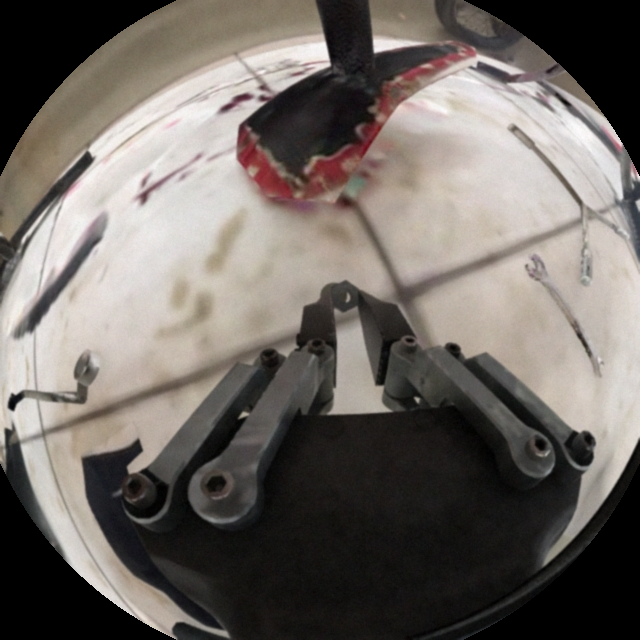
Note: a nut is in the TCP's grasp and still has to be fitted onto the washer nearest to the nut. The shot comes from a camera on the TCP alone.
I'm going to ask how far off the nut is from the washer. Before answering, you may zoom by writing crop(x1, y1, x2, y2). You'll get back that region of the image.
crop(290, 260, 390, 360)
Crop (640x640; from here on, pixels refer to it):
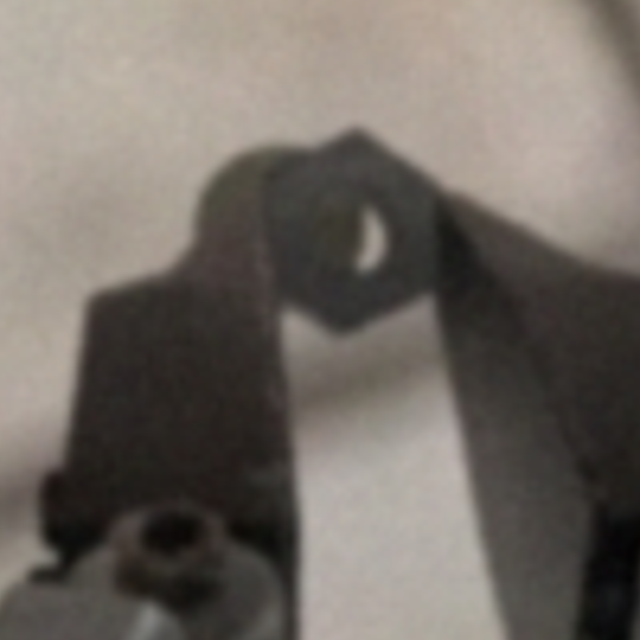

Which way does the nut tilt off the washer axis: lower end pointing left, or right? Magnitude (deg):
4 deg left

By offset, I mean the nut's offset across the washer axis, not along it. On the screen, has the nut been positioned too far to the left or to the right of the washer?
It has been positioned too far to the right.

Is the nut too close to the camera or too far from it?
Too close

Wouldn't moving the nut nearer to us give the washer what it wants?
No

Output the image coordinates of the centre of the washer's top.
[280, 223]

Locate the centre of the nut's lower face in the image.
[343, 242]

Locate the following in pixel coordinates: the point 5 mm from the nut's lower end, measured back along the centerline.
[348, 233]

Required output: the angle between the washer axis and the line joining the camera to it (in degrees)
20

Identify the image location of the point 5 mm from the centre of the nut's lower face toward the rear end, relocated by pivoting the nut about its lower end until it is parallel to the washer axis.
[344, 222]

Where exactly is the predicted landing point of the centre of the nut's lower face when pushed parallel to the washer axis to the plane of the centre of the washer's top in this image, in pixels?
[342, 267]

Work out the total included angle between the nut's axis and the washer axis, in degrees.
12
